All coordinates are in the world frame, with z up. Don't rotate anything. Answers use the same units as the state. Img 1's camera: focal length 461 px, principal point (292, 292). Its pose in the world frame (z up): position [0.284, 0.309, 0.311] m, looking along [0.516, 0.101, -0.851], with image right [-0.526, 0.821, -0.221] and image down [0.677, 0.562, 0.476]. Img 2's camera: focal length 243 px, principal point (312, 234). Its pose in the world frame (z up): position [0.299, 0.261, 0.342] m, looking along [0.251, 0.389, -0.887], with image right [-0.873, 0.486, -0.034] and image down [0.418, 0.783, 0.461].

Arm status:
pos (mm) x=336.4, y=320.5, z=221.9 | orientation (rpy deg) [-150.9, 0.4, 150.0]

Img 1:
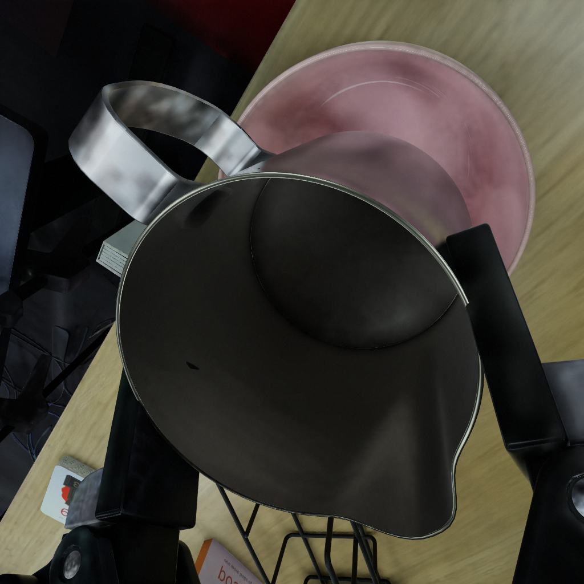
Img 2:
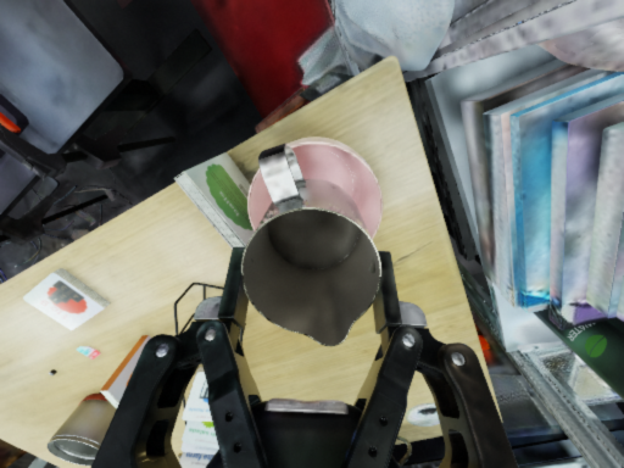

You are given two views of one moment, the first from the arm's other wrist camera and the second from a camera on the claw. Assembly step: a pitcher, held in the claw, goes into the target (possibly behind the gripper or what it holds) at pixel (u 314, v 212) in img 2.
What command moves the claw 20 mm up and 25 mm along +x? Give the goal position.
x=361.4, y=320.5, z=241.9
